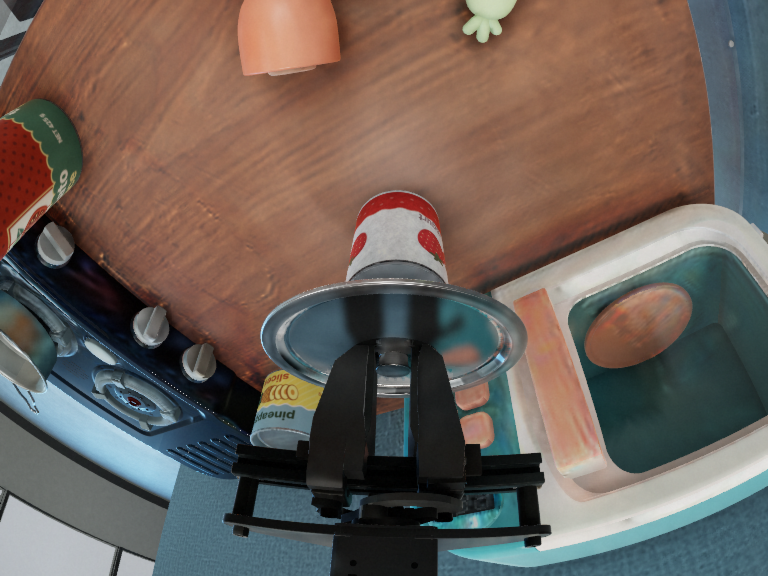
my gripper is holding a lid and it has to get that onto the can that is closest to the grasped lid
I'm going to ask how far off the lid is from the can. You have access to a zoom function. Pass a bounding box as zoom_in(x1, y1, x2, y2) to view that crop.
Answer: zoom_in(150, 100, 510, 460)
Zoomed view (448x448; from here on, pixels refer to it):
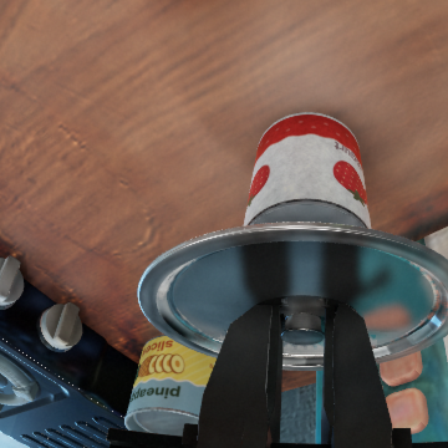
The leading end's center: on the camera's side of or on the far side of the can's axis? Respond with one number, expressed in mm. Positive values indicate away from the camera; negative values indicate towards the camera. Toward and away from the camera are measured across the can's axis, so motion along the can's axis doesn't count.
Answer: 0.0
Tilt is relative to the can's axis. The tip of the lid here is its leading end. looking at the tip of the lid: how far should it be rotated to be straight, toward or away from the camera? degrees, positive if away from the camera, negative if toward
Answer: +13°
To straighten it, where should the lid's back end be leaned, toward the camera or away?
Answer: It should be leaned toward the camera.
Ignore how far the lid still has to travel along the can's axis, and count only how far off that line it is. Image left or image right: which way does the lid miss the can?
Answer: Image left
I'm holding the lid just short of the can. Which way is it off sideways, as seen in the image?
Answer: Left.
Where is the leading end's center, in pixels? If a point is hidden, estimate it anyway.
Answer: x=303, y=308
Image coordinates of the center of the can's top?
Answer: x=306, y=255
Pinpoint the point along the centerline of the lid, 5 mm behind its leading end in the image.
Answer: x=303, y=324
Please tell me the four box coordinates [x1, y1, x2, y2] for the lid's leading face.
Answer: [164, 230, 443, 355]
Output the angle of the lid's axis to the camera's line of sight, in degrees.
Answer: 65 deg
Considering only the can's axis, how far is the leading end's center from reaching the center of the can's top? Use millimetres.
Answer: 22.6 mm
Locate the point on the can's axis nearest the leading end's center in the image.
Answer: x=305, y=309
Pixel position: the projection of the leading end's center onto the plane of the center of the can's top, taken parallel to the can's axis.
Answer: x=305, y=255
